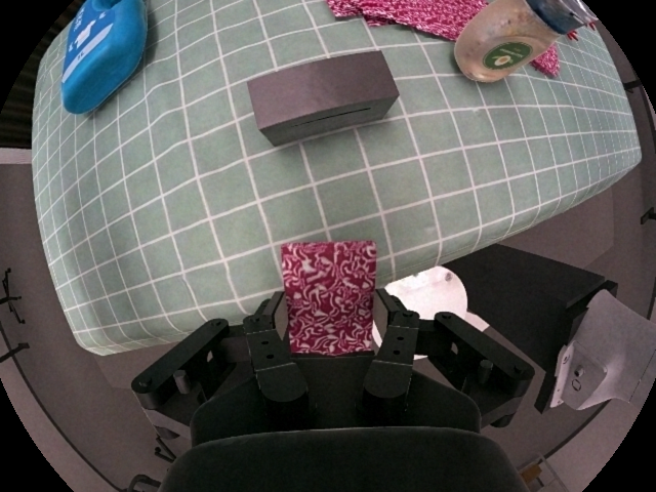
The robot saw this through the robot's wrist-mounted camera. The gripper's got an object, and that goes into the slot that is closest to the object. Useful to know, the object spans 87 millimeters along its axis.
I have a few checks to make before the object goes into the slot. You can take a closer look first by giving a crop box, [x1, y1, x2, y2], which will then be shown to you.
[120, 70, 490, 440]
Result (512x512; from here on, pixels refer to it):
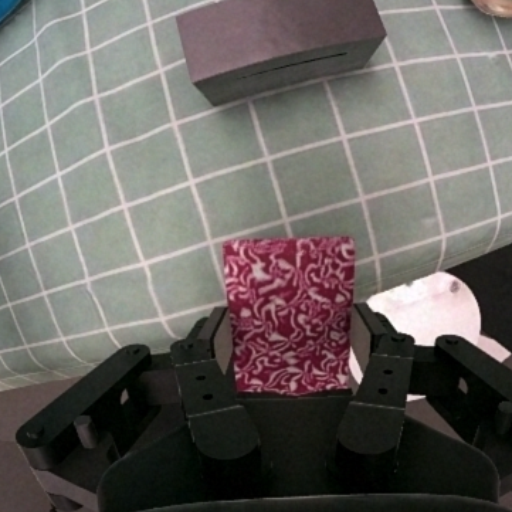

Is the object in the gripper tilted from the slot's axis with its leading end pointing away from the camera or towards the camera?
towards

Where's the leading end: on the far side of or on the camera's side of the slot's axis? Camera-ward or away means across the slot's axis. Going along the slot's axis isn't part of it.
camera's side

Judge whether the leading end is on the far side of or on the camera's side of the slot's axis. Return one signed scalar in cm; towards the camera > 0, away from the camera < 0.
2.84

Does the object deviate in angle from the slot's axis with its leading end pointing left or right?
right

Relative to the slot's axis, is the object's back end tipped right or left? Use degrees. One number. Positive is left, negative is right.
14
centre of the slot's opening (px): [292, 64]
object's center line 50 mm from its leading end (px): [291, 342]
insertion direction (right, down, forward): [-0.27, -0.95, -0.17]
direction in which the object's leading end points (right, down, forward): [-0.03, -0.97, -0.25]
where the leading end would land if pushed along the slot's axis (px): [237, 58]
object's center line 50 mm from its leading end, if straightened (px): [318, 342]
